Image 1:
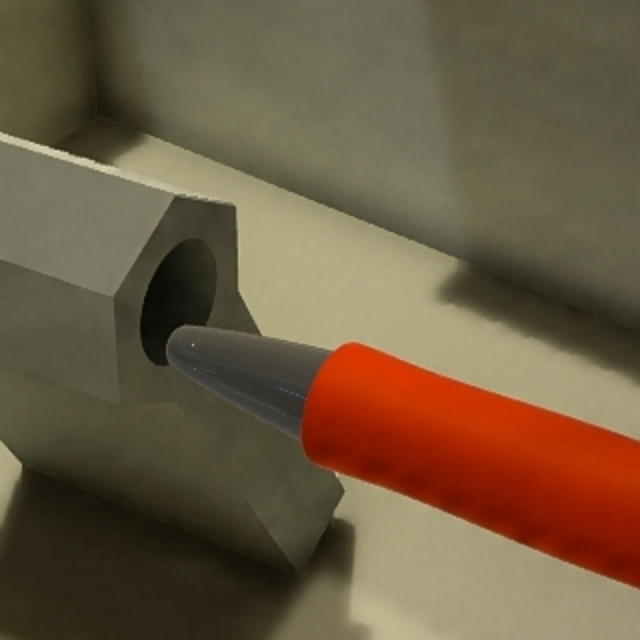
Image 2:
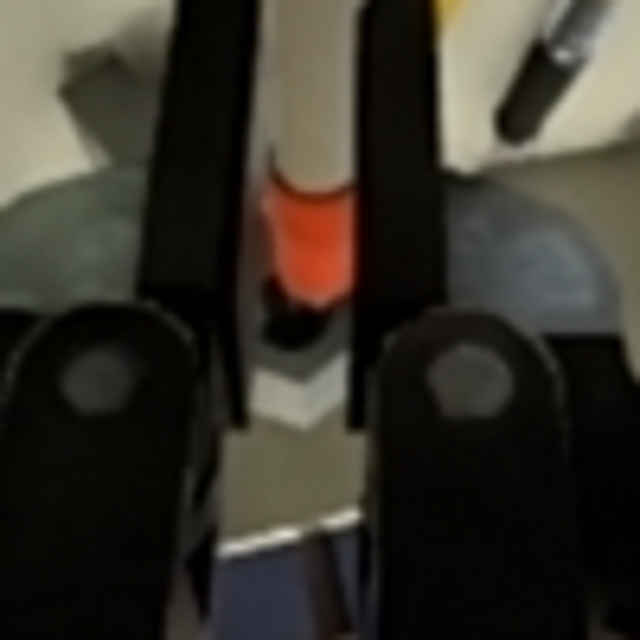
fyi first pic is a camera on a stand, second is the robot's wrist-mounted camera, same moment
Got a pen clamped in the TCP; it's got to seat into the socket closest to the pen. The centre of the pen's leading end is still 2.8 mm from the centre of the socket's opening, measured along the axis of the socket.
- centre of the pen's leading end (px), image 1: (176, 344)
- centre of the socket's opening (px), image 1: (179, 302)
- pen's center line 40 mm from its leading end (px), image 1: (562, 485)
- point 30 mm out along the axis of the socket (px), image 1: (455, 395)
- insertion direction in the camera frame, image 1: [-0.84, -0.26, 0.47]
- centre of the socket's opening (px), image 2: (290, 310)
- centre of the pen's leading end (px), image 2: (318, 292)
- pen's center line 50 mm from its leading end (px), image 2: (318, 174)
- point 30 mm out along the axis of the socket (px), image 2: (286, 255)
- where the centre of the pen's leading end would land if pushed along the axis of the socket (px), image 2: (318, 297)
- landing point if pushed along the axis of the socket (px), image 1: (152, 336)
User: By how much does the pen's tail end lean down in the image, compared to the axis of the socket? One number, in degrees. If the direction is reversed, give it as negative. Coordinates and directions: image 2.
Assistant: -1
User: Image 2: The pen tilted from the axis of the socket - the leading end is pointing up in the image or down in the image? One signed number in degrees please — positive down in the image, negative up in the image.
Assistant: 1
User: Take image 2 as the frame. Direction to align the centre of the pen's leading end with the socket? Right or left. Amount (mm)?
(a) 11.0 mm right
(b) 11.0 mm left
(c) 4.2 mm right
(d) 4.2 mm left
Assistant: d
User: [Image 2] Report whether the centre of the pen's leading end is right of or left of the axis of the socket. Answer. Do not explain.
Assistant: right
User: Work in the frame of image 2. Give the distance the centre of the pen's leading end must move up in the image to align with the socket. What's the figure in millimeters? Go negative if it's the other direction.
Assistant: -2.2
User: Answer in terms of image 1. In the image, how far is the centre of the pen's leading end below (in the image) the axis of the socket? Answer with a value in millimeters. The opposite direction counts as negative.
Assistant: 3.9
